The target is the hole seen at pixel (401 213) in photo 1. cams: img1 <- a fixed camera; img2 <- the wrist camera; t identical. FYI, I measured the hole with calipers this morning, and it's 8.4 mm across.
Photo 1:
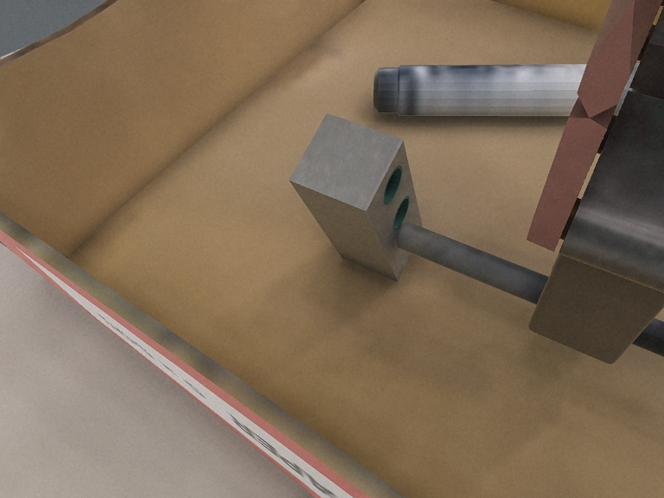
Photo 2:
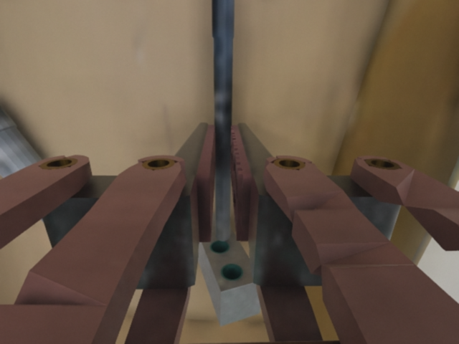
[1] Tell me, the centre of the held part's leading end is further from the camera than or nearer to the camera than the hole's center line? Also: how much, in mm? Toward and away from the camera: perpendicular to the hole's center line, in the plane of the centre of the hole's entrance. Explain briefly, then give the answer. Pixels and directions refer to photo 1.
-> Photo 1: leading end at (399, 233), hole at (401, 213)
Photo 2: leading end at (222, 237), hole at (219, 246)
Let g be the gap along the axis, d the offset away from photo 1's camera, and s the offset downward in photo 1
s ≈ 5.2 mm
In photo 1 it looks 1.7 mm out along the axis: 0.96 g + 0.26 d = 1.7
In photo 2 it looks 1.6 mm across the axis (right is positive): -0.58 d + 0.81 s = 1.6
Solving: g = 0.6 mm, d = 4.5 mm
=> further, 4.5 mm
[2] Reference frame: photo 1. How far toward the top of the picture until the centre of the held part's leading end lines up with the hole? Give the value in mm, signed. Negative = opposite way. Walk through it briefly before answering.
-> Leading end at (399, 233), hole at (401, 213)
Gap along the axis ≈ 0.5 mm
Pushed straight in, it lands at (398, 232)
Its miss has a component of 19.3 px toward the bottom of the picture
Scale that way ≈ 3.68 px/mm
Offset = 19.3 / 3.68 = 5.2 mm
=> +5.2
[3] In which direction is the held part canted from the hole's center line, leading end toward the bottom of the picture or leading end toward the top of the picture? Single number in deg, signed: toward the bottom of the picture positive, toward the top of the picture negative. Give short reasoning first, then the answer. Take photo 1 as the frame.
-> Leading end at (399, 233)
50 mm back along its center line: (583, 307)
If it were straight, that would be at (583, 308)
The difference has a component of 1.4 px toward the top of the picture
At about 4.08 px/mm, that's 1.4 / 4.08 = 0.3 mm
Its rear end leans asin(0.3 / 50) = 0° that way
=> 0
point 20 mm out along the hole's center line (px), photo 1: (471, 241)
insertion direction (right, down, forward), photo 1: [-0.86, -0.38, 0.35]
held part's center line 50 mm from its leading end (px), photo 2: (223, 147)
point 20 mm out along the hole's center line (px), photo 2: (220, 213)
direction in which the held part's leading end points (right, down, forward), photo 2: [-0.01, 0.92, 0.38]
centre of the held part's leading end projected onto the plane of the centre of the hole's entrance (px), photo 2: (222, 238)
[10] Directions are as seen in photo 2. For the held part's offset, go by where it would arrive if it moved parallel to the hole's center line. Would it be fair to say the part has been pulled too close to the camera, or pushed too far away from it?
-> pushed
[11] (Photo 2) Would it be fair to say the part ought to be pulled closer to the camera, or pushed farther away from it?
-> pulled
